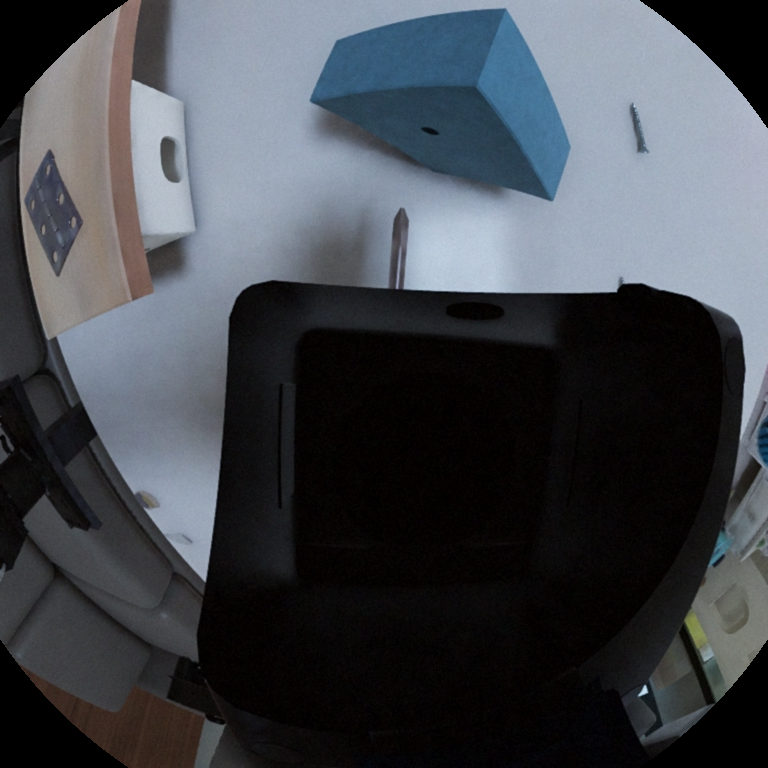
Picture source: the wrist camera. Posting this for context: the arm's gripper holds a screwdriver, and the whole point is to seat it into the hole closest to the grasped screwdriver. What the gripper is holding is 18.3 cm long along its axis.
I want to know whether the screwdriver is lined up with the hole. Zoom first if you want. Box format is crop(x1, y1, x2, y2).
crop(270, 60, 520, 310)
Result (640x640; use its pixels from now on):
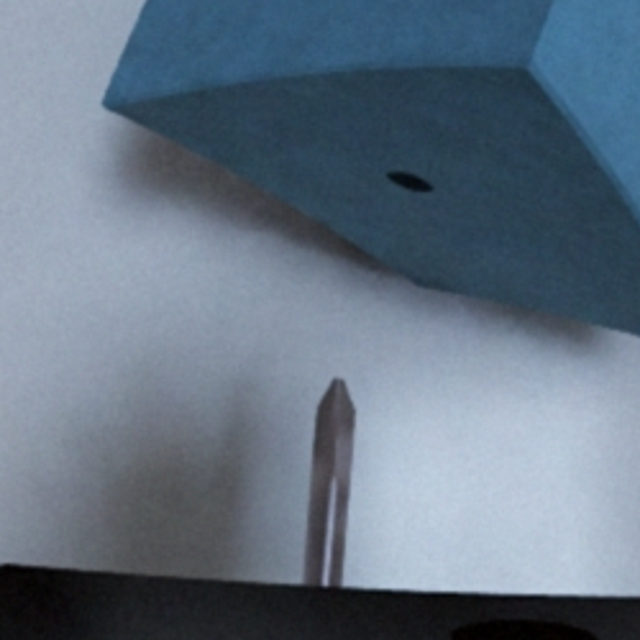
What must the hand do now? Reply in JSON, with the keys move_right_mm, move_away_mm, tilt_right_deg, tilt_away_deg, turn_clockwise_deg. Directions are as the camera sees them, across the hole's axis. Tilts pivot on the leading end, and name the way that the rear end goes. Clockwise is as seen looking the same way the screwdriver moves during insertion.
{"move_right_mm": 0.0, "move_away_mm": -2.8, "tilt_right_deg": -14, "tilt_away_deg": 8, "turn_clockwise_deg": 0}
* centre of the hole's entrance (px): (409, 182)
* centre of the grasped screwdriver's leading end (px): (338, 378)
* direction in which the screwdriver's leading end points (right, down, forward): [0.07, -0.94, -0.32]
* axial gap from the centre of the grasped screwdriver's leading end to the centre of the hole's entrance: 27.3 mm
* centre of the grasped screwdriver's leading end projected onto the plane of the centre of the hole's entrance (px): (407, 188)
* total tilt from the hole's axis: 16 degrees
